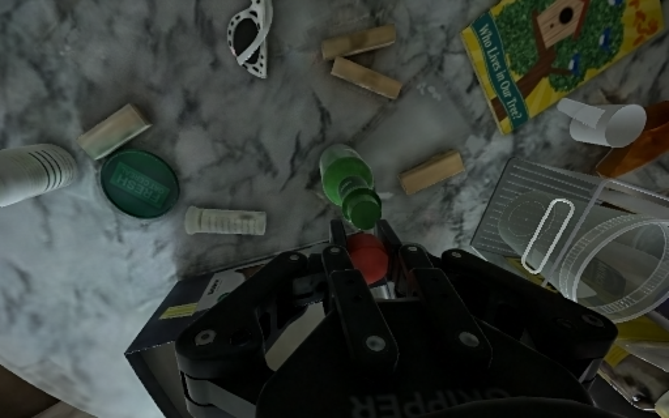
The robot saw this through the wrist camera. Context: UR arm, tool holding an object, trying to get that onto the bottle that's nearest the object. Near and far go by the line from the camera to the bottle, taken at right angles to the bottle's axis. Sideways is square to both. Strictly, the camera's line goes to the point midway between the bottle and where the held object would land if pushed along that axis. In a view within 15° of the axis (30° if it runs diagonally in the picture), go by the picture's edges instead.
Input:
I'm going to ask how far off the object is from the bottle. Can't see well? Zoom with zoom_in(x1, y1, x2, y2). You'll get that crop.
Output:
zoom_in(280, 170, 420, 310)
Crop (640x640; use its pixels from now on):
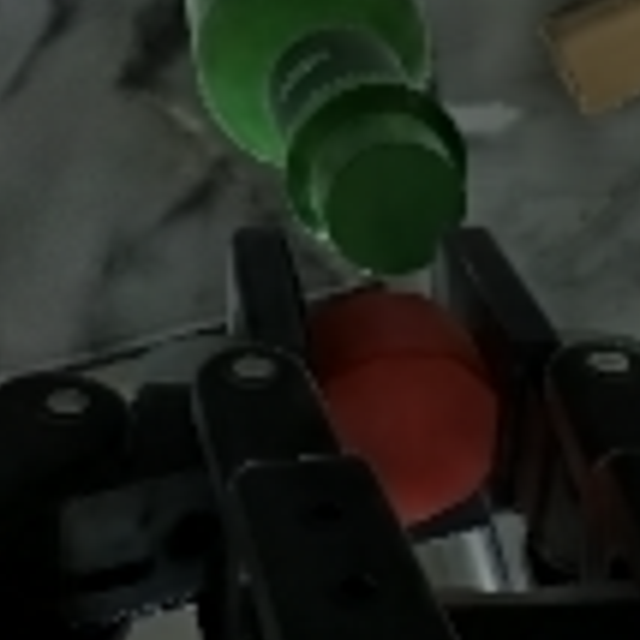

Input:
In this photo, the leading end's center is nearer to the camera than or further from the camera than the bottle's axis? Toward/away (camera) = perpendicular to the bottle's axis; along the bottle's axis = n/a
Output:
further
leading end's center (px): (379, 374)
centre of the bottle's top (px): (395, 210)
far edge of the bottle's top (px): (420, 271)
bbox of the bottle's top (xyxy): [324, 142, 467, 276]
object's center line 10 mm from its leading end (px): (395, 419)
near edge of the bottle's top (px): (370, 147)
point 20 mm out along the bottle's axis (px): (425, 271)
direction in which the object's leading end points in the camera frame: [-0.09, -0.36, 0.93]
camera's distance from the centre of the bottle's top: 17.7 cm
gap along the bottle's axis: 27.6 mm
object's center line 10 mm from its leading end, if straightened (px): (394, 418)
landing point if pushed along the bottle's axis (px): (345, 277)
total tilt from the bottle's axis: 1°
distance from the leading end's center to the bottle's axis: 12.2 mm
